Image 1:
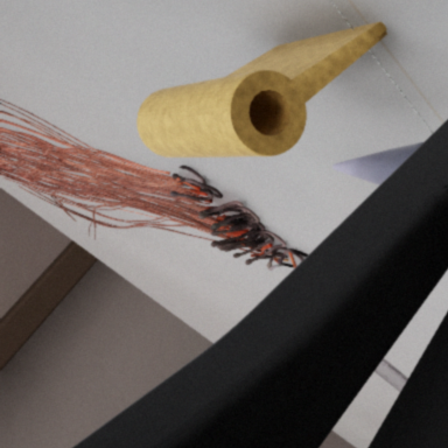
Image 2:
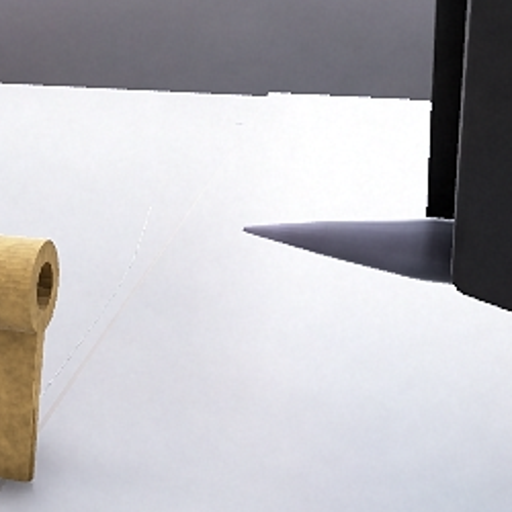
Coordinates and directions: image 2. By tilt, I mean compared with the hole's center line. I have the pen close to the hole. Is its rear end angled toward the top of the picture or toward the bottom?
Bottom
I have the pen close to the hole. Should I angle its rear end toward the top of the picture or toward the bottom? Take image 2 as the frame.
Top
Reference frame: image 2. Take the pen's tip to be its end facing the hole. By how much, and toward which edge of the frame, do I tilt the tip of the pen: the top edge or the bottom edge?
2° toward the bottom edge
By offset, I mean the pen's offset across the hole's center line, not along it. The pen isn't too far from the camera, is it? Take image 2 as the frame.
No, it isn't.
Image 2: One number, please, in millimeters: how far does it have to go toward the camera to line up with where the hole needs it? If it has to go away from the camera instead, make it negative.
-4.2 mm
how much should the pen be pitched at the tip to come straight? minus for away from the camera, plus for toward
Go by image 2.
+2°
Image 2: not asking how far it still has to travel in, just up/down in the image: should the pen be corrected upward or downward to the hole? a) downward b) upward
a
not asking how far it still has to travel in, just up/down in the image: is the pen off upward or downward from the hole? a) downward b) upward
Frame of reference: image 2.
b
